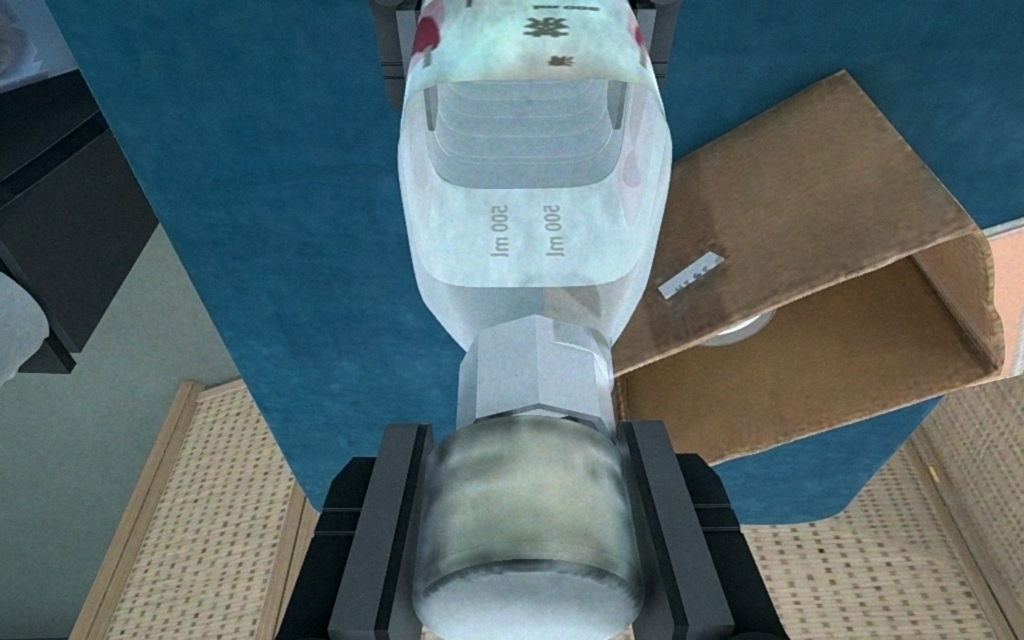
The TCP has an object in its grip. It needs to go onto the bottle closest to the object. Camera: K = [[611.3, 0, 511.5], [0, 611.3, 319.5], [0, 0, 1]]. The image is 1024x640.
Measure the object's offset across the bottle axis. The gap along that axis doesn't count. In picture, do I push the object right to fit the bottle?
Yes

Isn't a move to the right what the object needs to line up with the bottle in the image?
Yes

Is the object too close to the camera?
No.

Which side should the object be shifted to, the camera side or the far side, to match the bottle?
The camera side, 1 mm.

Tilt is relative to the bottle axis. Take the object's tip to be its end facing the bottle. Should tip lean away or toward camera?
toward

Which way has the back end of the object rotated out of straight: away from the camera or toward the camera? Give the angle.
Toward the camera, 5°
